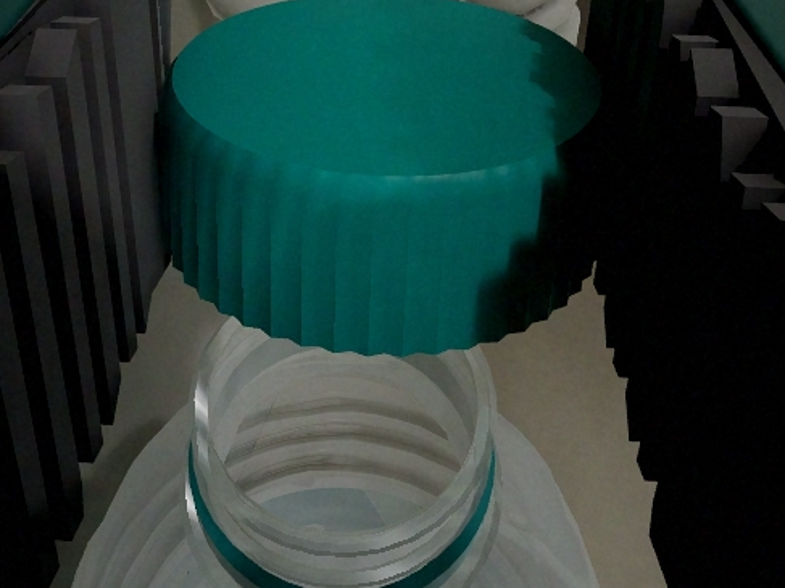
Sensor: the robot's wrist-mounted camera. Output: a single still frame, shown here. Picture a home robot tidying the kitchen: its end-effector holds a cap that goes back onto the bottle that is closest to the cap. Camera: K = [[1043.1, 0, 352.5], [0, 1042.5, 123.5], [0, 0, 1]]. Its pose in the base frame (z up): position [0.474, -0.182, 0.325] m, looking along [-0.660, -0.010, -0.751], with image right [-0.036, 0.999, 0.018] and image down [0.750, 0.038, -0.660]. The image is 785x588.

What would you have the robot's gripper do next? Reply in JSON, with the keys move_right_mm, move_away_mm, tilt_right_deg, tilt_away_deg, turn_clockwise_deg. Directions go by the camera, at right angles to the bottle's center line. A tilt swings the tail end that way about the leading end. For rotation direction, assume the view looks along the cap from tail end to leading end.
{"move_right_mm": -2.4, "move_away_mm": -2.6, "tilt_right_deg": 1, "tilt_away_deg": -21, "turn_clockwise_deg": 0}
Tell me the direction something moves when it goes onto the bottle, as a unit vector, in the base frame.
[0.00, 0.00, -1.00]
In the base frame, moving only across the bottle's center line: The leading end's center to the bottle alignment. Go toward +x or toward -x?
+x
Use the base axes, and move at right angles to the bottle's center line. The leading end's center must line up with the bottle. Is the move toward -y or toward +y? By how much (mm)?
-y, 2.4 mm
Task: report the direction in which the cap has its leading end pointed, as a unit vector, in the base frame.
[0.36, 0.01, -0.93]
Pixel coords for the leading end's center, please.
x=380, y=214
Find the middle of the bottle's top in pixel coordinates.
x=343, y=394
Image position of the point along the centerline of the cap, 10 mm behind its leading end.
x=385, y=94
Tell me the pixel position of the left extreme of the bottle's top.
x=187, y=386
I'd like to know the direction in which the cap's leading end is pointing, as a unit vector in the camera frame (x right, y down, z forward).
[-0.02, 0.88, 0.47]
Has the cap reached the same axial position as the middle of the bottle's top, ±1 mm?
no
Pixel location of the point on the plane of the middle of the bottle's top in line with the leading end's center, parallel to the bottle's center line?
x=370, y=368
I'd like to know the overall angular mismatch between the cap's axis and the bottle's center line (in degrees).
21°
